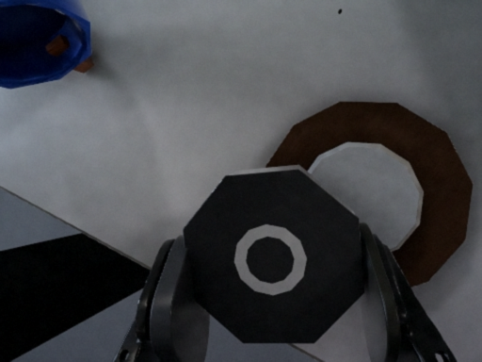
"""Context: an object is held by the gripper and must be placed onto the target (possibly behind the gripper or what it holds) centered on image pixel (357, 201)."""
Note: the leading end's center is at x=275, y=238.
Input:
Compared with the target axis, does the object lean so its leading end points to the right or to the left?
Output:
left
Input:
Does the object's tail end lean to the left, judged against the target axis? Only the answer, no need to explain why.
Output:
no
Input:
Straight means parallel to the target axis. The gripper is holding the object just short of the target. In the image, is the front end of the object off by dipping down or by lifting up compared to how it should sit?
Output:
up
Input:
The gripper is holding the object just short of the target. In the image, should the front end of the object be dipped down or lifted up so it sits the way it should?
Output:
down
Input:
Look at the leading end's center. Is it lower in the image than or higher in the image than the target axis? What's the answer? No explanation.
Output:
lower
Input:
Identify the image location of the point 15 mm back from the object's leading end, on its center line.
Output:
x=272, y=248
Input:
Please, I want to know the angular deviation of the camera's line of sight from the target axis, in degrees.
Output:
6
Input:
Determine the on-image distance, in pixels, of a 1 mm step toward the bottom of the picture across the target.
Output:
2.4
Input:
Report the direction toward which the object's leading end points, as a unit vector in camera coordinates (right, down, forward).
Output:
[0.17, -0.10, 0.98]
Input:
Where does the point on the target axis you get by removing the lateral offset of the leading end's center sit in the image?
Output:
x=358, y=203
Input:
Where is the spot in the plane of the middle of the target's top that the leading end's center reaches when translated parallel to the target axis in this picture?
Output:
x=279, y=234
